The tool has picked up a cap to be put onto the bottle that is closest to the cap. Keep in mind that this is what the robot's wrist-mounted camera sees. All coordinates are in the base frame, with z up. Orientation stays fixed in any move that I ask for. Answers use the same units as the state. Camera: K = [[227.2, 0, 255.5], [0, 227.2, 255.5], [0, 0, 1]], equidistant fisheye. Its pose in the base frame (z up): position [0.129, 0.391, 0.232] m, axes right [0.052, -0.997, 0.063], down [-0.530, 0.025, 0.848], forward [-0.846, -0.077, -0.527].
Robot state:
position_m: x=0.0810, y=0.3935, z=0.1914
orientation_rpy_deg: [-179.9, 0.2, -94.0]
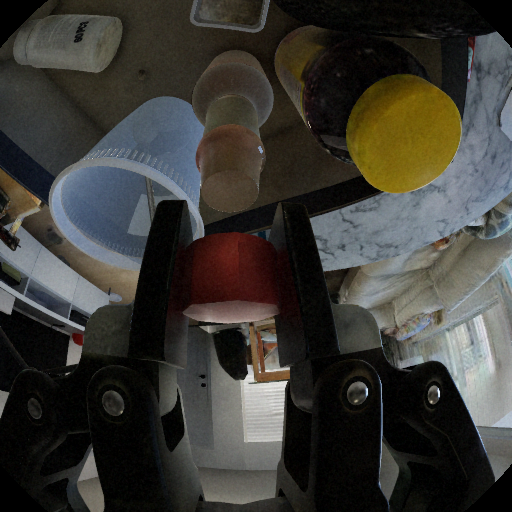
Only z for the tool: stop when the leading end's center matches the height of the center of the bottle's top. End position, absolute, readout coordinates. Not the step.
x=0.0810, y=0.3935, z=0.1687
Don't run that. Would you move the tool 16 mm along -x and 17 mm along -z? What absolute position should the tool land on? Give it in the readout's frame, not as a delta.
x=0.0650, y=0.3935, z=0.1744
